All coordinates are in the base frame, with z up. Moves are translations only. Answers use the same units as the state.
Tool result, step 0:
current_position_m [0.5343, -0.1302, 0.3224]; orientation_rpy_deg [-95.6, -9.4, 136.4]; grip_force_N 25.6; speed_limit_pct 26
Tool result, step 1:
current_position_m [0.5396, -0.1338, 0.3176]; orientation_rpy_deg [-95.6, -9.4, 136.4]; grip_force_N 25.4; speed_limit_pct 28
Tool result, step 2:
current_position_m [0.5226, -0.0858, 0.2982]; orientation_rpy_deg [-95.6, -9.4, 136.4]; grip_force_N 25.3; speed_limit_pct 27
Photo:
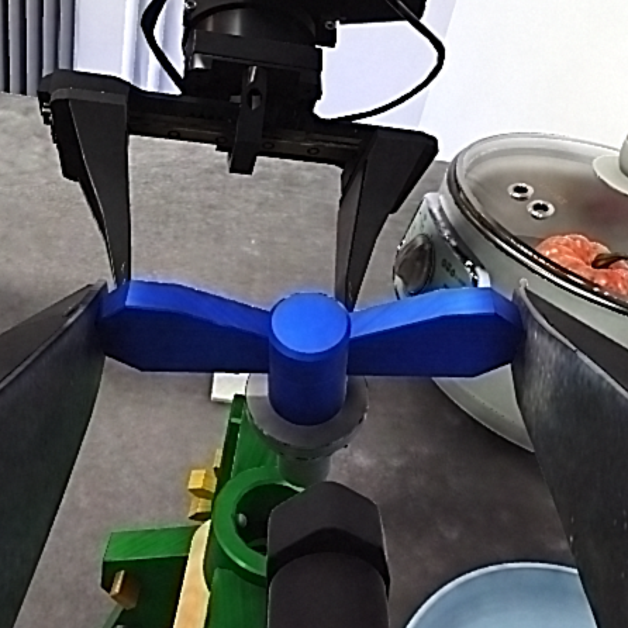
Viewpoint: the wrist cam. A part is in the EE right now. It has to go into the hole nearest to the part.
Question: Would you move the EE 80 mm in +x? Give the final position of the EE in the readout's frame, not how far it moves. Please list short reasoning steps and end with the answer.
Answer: Now at [0.5226, -0.0858, 0.2982]
Move by [0.0800, 0.0000, 0.0000]
x: 0.5226 + 0.0800 = 0.6026
y: -0.0858 + 0.0000 = -0.0858
z: 0.2982 + 0.0000 = 0.2982
Answer: [0.6026, -0.0858, 0.2982]
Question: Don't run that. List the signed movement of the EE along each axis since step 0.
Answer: [-0.0117, 0.0444, -0.0242]
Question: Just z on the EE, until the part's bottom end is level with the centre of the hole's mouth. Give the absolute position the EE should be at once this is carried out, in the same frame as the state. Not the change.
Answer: [0.5226, -0.0858, 0.2830]
